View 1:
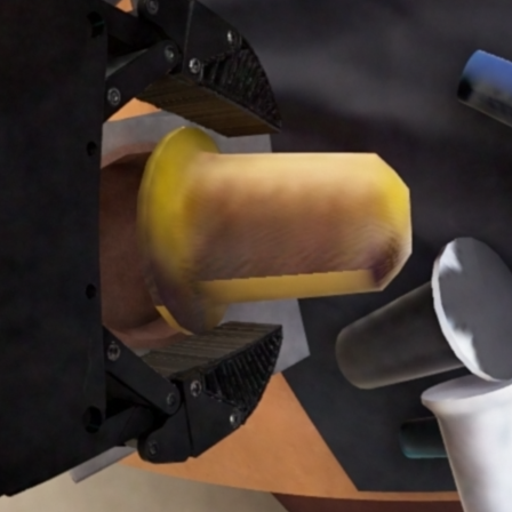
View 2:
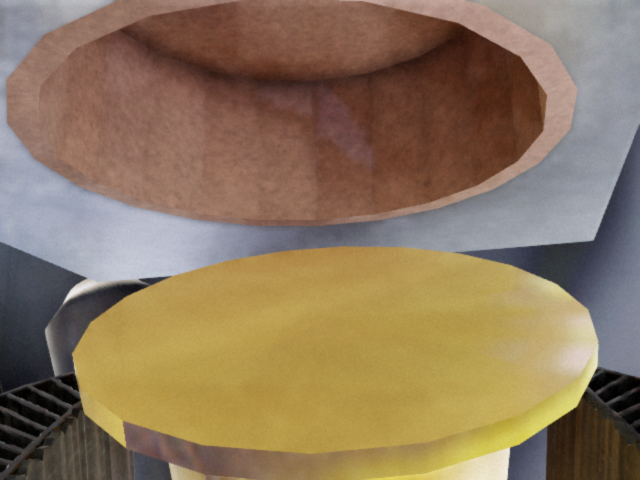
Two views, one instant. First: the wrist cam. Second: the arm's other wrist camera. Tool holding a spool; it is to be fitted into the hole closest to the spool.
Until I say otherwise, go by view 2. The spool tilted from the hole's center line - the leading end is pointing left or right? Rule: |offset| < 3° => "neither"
neither

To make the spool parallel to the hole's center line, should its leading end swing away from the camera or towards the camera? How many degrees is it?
away, 32°

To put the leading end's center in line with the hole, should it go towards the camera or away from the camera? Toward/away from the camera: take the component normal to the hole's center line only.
towards
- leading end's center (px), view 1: (192, 230)
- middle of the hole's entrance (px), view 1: (153, 245)
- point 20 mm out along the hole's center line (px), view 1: (172, 245)
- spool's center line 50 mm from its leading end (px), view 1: (306, 224)
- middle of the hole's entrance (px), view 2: (294, 144)
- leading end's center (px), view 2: (332, 316)
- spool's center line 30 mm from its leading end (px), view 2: (340, 472)
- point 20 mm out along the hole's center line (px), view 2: (296, 255)
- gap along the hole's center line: 29.6 mm
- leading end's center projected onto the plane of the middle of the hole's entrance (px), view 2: (328, 154)
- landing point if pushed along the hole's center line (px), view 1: (162, 232)

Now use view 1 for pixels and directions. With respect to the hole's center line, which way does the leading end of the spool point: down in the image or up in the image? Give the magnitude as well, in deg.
0°
